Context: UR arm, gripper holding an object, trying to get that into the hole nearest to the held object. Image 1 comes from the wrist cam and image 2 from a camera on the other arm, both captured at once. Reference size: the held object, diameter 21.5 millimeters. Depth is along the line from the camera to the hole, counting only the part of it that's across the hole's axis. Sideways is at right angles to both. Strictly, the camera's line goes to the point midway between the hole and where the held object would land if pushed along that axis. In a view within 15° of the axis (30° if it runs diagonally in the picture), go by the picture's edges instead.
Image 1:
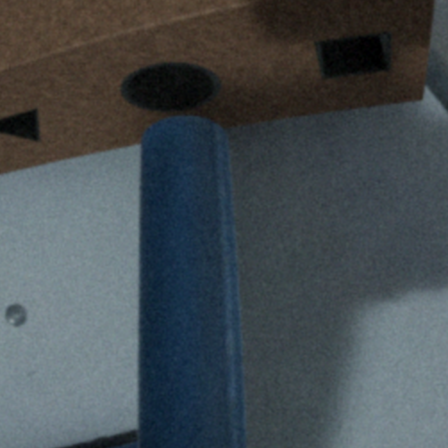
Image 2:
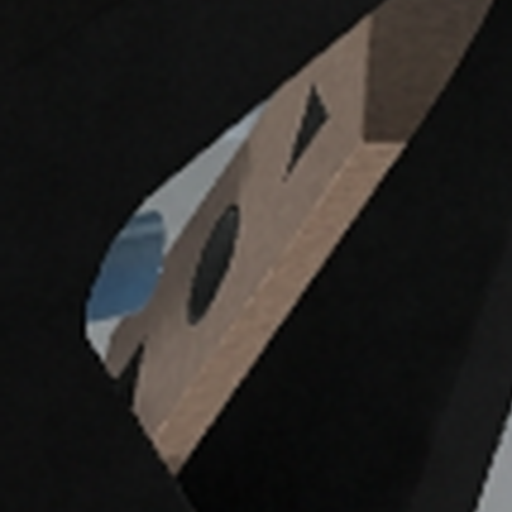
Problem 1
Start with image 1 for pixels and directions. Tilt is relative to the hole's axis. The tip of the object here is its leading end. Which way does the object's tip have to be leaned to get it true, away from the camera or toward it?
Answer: Toward

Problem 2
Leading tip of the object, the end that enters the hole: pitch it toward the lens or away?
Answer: Toward the lens

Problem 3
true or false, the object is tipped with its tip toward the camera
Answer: false

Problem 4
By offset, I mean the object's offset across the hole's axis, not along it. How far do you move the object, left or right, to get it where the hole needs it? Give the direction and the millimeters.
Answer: 3 mm left

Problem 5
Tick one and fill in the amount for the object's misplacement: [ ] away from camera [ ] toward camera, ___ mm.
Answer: Away from camera, 2 mm

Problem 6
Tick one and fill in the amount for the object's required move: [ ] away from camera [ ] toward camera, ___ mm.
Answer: Toward camera, 2 mm
